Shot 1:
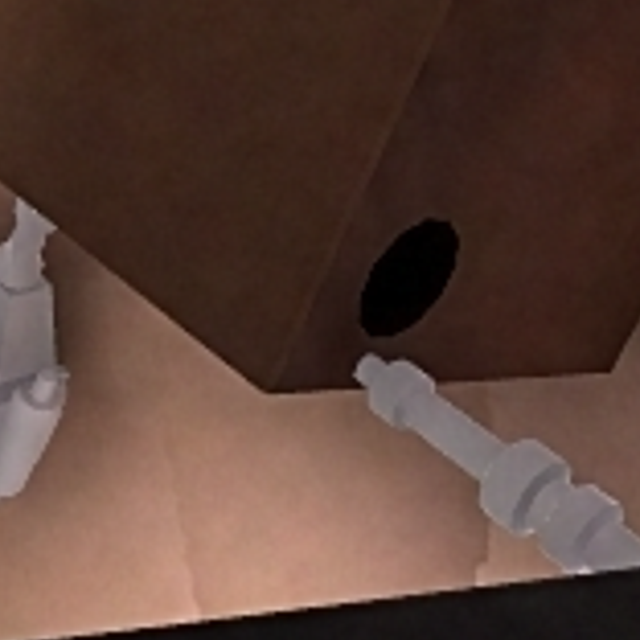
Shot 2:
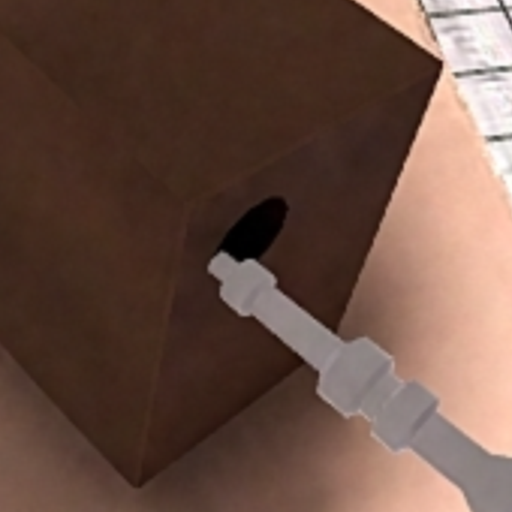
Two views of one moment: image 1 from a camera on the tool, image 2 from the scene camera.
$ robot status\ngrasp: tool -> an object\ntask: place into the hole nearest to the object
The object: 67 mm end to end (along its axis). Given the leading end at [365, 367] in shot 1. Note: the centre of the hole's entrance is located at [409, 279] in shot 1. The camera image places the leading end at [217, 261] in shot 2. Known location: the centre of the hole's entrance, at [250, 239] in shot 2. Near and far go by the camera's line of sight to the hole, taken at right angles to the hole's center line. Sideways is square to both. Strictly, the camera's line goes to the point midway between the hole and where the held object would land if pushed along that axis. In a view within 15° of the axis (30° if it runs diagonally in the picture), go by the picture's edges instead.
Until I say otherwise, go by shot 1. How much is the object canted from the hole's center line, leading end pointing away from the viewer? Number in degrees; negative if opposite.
1
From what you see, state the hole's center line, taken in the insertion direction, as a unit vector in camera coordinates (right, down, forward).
[-0.74, -0.56, 0.38]
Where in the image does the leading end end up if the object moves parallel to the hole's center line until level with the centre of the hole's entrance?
[350, 355]
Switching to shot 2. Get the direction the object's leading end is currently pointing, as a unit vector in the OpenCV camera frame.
[-0.76, -0.55, 0.35]
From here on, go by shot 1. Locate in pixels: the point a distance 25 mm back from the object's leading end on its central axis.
[622, 560]
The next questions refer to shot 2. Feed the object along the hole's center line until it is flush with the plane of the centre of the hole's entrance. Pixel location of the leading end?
[204, 250]
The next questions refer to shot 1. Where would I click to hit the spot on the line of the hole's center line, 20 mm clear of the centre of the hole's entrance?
[613, 429]
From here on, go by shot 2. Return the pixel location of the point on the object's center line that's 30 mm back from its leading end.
[491, 483]
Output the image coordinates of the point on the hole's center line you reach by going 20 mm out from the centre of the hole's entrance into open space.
[411, 377]
